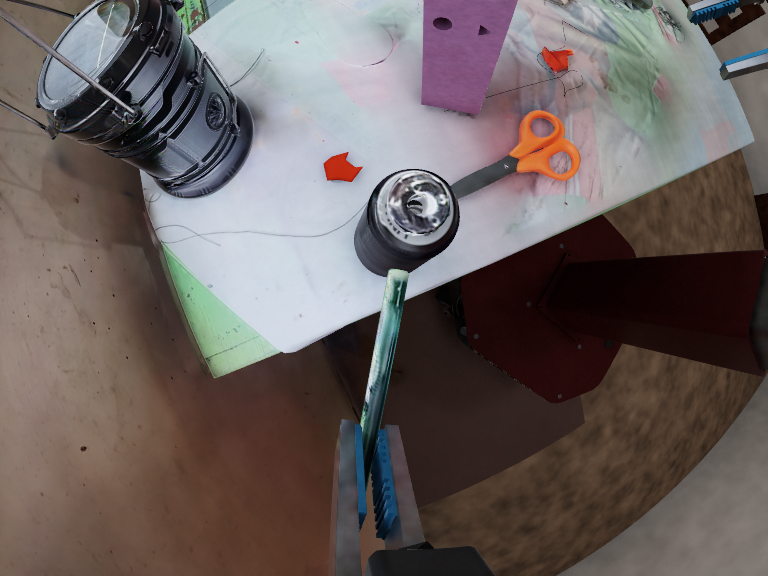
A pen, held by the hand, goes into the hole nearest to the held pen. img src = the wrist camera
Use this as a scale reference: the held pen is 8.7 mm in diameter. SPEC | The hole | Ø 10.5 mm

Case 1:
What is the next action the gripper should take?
Shift the pen 0.7 mm to the left and 2.7 mm further from the camera. Then push it straight in.

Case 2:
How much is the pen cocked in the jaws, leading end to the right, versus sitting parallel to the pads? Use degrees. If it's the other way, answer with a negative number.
0
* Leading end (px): (399, 270)
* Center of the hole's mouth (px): (442, 23)
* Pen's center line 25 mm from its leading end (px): (388, 329)
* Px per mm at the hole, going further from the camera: 1.2
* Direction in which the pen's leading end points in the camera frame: [0.18, -0.98, -0.01]
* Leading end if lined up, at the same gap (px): (397, 270)
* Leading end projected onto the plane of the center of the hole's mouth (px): (444, 21)
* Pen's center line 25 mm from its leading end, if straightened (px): (387, 329)
